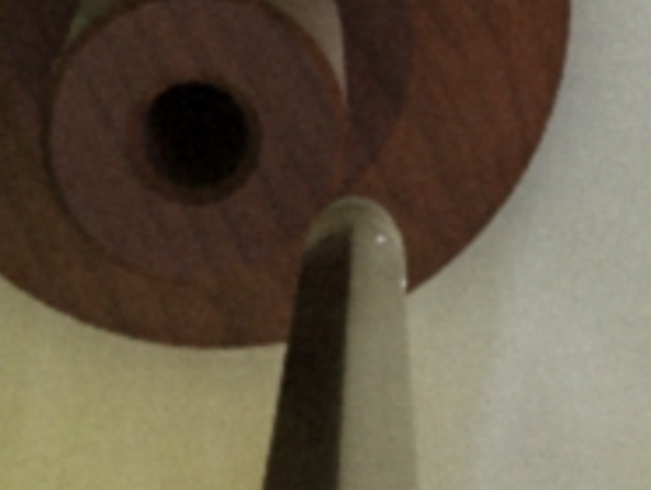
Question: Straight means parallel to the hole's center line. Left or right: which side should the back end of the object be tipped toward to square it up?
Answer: Right

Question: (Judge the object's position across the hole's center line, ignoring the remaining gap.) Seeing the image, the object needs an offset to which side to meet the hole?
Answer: The left

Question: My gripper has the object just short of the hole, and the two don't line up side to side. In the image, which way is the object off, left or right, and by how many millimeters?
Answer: Right, 13.1 mm

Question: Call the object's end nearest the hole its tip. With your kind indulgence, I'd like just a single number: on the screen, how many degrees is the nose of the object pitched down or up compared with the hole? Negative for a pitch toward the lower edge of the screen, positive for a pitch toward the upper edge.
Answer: -8°

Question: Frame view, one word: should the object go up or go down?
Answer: up

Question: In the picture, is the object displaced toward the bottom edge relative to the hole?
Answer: Yes

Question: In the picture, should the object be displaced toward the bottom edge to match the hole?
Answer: No
